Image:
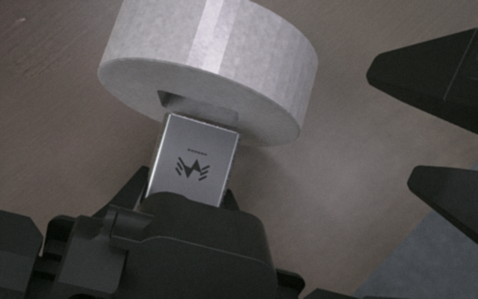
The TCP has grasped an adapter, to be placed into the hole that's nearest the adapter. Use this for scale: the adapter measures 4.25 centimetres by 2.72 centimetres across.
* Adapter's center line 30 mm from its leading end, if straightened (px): (187, 174)
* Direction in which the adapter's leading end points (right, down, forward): [0.28, -0.96, 0.01]

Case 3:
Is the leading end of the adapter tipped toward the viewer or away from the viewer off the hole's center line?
Toward

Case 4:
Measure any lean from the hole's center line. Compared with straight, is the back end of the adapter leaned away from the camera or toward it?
Away from the camera

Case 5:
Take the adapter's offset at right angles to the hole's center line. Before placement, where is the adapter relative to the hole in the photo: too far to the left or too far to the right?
It's too far to the right.

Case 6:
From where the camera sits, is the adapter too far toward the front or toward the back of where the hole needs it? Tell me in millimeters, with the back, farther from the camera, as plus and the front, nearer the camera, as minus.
+6.1 mm

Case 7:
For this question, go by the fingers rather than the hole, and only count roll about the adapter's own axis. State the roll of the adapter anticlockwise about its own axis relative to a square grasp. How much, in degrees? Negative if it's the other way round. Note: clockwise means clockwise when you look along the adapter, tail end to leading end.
1

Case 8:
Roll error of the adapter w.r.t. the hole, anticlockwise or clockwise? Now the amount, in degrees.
Clockwise, 12°

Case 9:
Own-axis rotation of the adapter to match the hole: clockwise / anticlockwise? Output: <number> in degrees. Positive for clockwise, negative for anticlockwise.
-12
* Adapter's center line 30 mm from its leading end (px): (187, 175)

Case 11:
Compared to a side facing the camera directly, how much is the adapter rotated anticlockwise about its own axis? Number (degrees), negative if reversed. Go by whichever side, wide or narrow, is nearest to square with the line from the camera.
-5
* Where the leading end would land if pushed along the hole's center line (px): (205, 114)
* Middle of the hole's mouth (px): (198, 109)
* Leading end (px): (203, 123)
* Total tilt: 14°
